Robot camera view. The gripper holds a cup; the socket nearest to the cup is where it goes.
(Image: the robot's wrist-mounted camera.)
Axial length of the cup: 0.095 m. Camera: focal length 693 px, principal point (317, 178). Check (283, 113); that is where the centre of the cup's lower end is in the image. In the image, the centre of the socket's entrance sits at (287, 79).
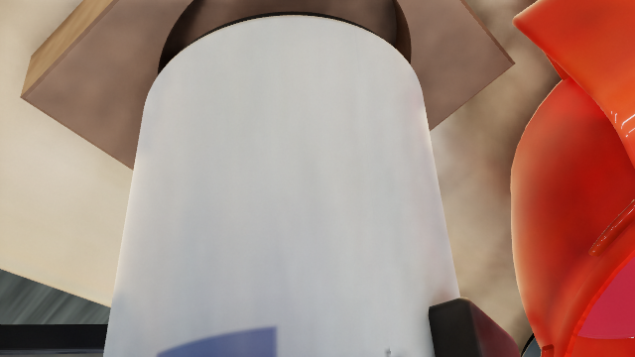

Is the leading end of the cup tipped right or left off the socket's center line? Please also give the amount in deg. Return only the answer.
11 degrees right
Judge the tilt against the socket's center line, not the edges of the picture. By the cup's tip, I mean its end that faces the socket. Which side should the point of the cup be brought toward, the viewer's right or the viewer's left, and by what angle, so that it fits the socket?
The viewer's left, 11°
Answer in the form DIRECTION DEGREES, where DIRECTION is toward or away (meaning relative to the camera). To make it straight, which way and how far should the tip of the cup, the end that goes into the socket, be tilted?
away 12
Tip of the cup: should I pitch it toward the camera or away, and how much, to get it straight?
Away, 12°
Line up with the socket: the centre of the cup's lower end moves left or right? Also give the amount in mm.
3.4 mm right
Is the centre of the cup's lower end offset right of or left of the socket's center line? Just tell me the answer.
Left
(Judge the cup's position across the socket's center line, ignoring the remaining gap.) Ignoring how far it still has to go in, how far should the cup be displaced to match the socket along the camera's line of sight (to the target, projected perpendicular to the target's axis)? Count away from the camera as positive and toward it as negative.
+1.1 mm
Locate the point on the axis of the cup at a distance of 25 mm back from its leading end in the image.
(285, 194)
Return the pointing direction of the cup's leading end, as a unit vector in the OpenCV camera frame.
[-0.05, -0.79, 0.61]
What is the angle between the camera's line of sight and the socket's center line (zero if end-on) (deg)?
31
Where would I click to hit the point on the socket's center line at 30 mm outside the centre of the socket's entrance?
(306, 143)
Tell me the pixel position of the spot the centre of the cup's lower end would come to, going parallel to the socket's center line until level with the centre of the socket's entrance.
(273, 79)
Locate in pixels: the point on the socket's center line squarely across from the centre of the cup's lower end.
(297, 113)
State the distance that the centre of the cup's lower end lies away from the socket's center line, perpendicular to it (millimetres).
3.6
